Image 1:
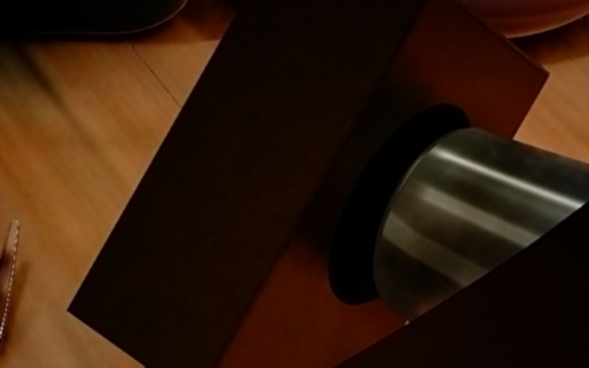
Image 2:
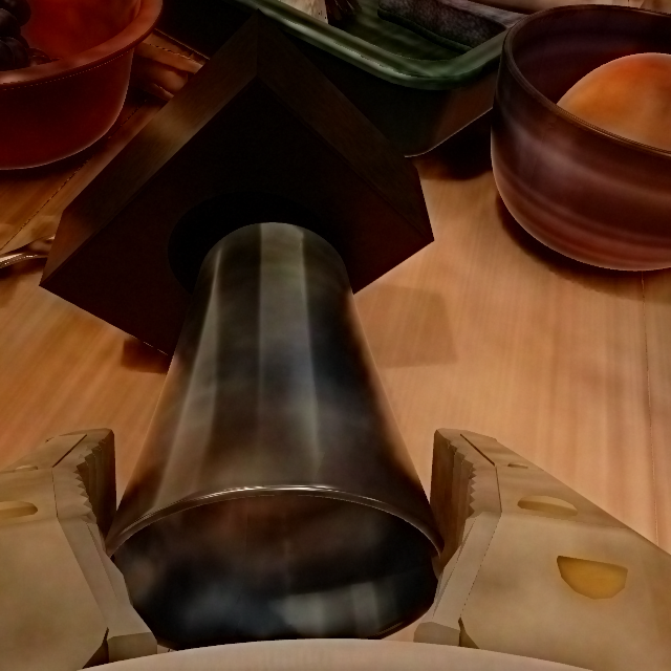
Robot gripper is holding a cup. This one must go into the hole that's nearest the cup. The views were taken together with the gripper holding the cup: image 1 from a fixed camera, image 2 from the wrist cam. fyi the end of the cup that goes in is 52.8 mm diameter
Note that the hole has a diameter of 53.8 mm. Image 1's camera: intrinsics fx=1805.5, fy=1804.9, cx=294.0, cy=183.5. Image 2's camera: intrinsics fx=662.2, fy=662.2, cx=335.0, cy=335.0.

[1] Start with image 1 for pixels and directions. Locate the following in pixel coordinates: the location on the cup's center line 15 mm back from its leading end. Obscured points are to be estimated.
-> [482, 242]
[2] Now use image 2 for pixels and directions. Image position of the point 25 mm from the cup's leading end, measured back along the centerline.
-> [273, 331]
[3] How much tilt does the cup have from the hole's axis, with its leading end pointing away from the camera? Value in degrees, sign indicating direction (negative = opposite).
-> 6
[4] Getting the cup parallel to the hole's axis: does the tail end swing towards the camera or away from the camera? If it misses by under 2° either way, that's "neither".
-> away
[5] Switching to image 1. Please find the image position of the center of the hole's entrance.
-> [402, 205]
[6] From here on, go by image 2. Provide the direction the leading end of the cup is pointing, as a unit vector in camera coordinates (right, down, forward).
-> [-0.06, -0.68, 0.73]
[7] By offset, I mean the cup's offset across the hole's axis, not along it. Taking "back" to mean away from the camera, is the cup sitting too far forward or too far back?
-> too far back
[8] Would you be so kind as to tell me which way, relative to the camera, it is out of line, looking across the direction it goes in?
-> Away from the camera
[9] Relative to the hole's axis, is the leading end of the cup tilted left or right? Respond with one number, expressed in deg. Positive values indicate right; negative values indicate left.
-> 0
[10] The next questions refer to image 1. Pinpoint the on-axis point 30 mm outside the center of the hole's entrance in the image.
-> [504, 266]
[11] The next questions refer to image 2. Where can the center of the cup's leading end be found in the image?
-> [274, 280]
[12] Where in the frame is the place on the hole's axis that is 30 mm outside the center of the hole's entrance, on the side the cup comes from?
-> [250, 327]
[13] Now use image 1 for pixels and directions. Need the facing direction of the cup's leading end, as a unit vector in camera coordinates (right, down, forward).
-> [-0.74, -0.37, 0.55]
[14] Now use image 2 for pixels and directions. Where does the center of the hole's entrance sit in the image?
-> [252, 259]
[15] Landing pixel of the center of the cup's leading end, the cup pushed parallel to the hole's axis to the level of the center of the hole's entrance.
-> [273, 271]
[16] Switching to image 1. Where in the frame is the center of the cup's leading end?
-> [432, 217]
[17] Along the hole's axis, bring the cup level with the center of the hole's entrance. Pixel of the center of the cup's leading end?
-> [418, 209]
